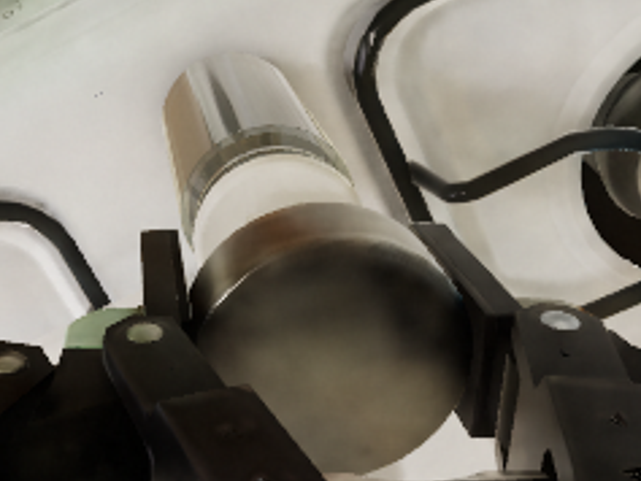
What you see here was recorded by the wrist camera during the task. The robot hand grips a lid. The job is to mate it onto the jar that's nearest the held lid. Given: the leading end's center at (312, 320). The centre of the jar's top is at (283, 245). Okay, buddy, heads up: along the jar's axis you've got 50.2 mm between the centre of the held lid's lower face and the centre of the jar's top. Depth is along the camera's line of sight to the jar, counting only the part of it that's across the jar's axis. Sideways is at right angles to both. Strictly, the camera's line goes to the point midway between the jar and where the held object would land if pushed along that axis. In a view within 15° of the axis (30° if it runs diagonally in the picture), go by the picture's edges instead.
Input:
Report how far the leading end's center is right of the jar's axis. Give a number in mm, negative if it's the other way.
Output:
0
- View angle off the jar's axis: 28 degrees
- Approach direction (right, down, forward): [-0.04, -0.35, 0.94]

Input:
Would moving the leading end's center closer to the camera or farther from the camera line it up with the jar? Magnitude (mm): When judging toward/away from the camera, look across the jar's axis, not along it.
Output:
Farther, 12 mm

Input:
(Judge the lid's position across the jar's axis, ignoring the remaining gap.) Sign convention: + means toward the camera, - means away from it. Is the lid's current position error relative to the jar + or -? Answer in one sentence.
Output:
The error is +.
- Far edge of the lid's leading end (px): (354, 419)
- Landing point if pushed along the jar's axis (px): (263, 200)
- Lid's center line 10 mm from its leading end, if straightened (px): (326, 353)
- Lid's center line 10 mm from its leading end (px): (327, 353)
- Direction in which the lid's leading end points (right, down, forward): [-0.05, -0.35, 0.94]
